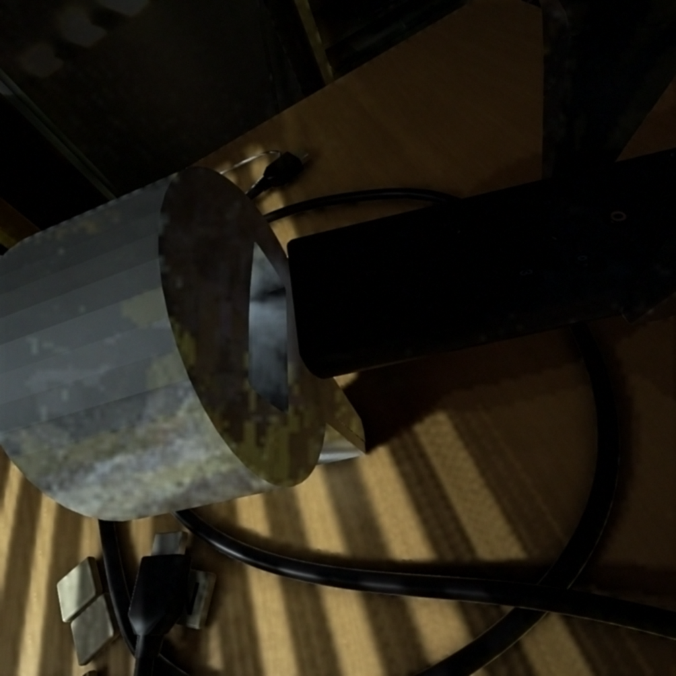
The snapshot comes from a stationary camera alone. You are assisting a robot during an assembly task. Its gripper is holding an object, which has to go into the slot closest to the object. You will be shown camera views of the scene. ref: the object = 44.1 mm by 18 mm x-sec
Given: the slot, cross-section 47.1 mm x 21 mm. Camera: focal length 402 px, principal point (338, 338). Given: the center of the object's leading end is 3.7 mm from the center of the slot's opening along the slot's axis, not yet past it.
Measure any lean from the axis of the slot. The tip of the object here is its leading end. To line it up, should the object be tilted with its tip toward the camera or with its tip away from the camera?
Tilt it 9° with its tip away from the camera.
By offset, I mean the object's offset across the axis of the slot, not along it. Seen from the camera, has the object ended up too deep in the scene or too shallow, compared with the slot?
Too deep
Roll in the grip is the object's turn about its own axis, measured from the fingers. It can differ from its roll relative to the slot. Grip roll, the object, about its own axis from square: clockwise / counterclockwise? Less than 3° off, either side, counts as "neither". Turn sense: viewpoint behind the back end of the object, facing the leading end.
counterclockwise
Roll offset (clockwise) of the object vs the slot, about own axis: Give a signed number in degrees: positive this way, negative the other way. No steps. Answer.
-5
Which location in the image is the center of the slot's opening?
(269, 323)
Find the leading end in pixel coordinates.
(298, 309)
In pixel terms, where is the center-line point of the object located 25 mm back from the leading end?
(379, 291)
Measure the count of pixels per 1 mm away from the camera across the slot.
1.4
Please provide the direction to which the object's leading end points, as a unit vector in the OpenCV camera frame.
[-0.97, 0.22, 0.06]
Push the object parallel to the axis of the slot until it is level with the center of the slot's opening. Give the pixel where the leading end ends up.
(287, 313)
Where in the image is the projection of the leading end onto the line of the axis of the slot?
(282, 320)
